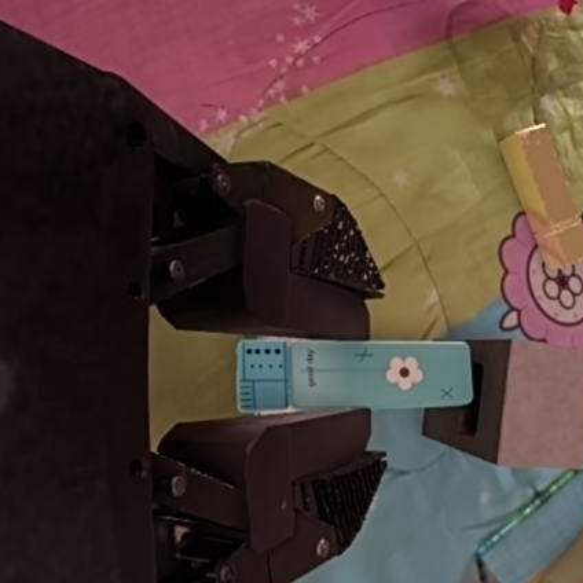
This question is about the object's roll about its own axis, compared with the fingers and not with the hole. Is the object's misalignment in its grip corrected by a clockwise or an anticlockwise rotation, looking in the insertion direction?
Clockwise
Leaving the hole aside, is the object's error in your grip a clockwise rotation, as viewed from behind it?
No
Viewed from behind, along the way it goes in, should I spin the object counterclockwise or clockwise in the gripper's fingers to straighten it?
clockwise
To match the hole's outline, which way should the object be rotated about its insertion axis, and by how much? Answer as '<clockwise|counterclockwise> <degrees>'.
clockwise 10.4
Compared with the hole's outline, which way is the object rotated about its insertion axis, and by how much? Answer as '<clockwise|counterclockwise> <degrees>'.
counterclockwise 10.4
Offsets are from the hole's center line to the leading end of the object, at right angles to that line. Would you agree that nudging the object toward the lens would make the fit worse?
Yes
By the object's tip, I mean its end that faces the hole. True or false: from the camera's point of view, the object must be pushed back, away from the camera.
True
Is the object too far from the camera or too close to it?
Too close to the camera, by 3 mm.
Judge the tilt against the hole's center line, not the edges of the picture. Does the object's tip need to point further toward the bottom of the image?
Yes
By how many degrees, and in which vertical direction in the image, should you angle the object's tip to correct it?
7.3° down
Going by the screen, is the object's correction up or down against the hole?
The correction is down on the screen.
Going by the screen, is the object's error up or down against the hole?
The error is up on the screen.
